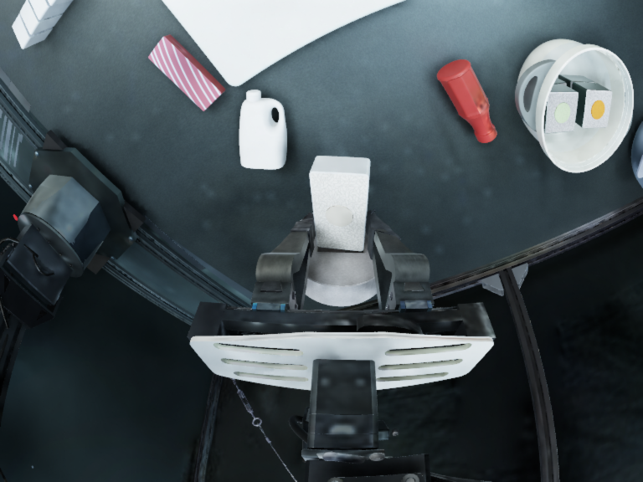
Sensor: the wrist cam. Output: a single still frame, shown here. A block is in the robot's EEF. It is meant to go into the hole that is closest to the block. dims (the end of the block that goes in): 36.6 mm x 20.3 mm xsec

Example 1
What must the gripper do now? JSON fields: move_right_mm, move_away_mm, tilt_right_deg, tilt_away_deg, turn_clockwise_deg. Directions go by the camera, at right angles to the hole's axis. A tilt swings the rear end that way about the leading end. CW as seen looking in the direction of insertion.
{"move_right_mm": -0.5, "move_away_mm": -0.1, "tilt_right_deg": 1, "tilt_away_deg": 0, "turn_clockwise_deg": -7}
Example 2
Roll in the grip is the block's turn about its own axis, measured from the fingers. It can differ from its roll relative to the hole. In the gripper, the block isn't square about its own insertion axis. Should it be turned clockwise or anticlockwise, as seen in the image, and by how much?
anticlockwise, 8°
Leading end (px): [341, 240]
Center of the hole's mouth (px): [340, 241]
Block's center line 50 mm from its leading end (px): [341, 189]
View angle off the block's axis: 43 degrees
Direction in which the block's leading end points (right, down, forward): [0.05, 0.68, 0.73]
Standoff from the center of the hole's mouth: 1.8 mm
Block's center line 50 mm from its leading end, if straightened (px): [342, 189]
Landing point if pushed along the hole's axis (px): [341, 241]
